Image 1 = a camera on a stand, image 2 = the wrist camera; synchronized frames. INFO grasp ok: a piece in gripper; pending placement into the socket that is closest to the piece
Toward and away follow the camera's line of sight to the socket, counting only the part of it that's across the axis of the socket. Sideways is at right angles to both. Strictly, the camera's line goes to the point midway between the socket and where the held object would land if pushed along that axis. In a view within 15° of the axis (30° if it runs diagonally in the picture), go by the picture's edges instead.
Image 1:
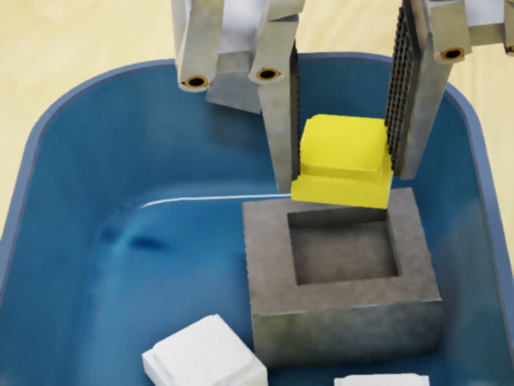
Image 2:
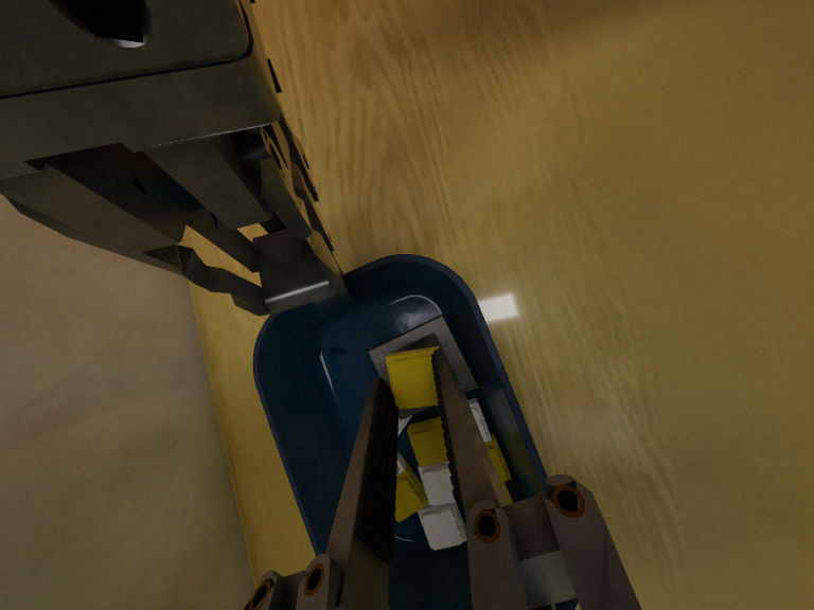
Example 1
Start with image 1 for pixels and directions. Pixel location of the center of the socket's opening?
(343, 243)

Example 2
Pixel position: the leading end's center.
(345, 173)

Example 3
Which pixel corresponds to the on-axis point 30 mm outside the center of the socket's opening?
(342, 178)

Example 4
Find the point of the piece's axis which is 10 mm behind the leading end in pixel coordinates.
(345, 150)

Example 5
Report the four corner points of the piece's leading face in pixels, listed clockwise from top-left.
(308, 140), (398, 147), (386, 209), (291, 200)

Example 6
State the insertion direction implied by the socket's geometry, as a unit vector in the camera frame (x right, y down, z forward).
[0.05, 0.75, 0.66]

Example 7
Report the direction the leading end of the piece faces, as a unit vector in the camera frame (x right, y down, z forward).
[0.07, 0.74, 0.67]

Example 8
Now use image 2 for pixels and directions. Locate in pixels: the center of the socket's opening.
(422, 365)

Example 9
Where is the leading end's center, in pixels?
(418, 375)

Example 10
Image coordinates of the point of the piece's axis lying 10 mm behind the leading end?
(415, 380)

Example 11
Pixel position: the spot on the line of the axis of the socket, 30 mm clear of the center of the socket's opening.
(417, 377)

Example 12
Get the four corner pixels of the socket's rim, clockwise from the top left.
(390, 352), (434, 332), (456, 377), (411, 397)

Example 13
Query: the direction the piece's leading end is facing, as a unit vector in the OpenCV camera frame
[0.18, -0.02, 0.98]

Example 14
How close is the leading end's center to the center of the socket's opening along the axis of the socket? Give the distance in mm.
31.2 mm

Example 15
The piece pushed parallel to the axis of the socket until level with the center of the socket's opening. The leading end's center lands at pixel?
(423, 362)

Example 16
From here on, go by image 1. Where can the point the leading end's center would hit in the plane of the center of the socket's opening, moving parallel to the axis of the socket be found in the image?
(345, 240)

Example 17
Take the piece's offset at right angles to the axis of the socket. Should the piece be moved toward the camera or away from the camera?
toward the camera

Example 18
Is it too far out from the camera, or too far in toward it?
Too far out from the camera, 1.4 mm.

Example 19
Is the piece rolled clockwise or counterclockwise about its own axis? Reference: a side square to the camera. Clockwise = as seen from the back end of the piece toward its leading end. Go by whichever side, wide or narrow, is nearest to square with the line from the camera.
Clockwise

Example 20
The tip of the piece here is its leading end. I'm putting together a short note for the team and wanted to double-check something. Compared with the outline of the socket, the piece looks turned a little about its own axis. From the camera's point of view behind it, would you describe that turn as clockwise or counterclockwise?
Clockwise

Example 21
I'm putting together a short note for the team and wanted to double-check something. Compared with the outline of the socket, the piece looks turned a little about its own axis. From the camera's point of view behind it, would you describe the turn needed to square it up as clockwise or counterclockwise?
Counterclockwise

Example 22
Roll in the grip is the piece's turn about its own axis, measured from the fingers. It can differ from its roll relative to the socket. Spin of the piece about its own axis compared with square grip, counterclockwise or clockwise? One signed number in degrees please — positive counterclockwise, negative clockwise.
-17

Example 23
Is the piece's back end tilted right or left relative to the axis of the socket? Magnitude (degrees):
Left, 1 degree

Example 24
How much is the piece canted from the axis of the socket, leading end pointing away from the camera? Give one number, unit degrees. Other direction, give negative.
1
